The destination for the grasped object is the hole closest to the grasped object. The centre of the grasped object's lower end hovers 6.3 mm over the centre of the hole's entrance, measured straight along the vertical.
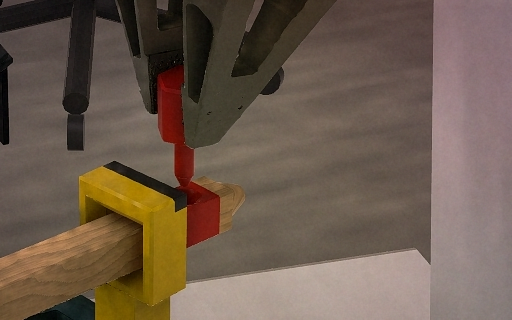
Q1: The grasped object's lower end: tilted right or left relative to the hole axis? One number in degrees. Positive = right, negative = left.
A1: 1
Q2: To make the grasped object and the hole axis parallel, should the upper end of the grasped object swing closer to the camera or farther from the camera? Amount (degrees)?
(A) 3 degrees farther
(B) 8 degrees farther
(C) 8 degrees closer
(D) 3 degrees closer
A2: B
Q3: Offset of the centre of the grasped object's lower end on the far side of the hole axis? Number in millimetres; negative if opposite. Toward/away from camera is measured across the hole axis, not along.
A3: -2.8
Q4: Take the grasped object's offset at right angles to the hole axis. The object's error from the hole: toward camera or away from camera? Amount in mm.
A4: Toward camera, 2.8 mm.
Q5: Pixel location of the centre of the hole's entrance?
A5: [184, 196]
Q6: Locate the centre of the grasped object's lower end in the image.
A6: [184, 184]
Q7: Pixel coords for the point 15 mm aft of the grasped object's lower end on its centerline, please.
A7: [184, 149]
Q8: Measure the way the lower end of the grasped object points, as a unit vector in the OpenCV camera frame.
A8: [-0.02, 0.82, 0.57]
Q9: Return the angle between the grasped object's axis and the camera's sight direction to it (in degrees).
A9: 54 degrees
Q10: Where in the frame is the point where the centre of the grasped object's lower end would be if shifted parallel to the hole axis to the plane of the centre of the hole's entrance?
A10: [184, 200]
